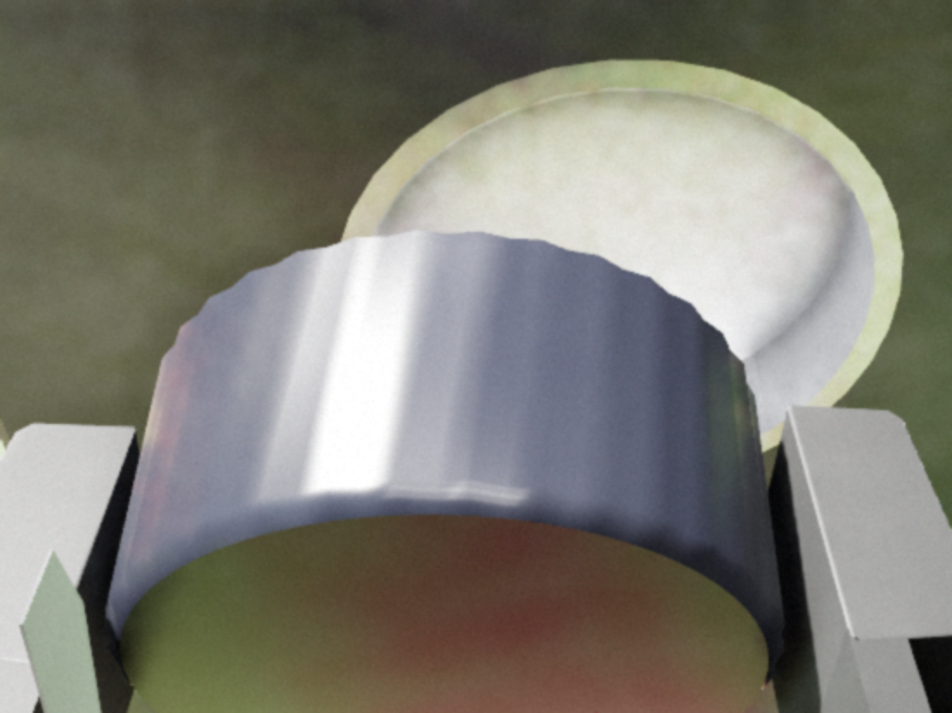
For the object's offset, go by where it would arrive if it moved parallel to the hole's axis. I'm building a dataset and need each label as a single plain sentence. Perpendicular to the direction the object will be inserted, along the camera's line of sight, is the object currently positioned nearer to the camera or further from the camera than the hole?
It is positioned nearer to the camera.
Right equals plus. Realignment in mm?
12.6 mm
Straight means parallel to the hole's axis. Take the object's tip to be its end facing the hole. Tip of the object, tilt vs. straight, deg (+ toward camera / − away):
6.9°
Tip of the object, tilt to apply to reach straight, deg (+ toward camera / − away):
-6.9°
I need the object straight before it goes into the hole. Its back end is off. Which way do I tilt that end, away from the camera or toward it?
Toward the camera.
